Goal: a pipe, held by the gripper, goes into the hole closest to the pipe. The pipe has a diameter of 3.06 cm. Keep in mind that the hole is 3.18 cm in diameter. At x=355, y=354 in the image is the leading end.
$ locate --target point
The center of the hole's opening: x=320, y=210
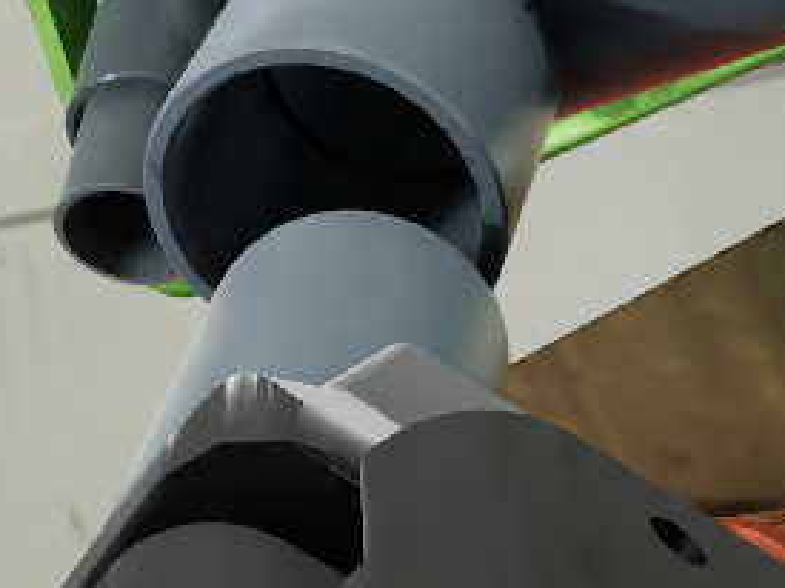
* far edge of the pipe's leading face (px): x=299, y=480
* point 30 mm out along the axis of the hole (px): x=233, y=391
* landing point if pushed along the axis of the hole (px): x=372, y=313
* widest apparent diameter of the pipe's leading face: 307 px
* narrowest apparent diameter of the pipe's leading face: 280 px
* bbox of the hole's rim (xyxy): [165, 66, 482, 343]
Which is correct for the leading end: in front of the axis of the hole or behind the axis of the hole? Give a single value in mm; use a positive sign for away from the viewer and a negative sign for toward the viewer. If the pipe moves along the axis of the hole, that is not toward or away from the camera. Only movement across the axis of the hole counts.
+9.3
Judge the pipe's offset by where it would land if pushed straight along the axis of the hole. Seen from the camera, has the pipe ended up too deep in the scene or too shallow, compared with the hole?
Too deep
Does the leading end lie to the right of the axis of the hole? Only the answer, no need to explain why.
yes
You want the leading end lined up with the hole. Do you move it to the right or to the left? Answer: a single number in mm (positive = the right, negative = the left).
-9.0
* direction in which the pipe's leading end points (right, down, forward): [0.15, -0.33, 0.93]
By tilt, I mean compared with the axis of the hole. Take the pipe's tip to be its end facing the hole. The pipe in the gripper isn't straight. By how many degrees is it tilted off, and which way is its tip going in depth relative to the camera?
17°, tip away from the camera
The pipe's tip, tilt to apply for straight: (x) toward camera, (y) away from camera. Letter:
x
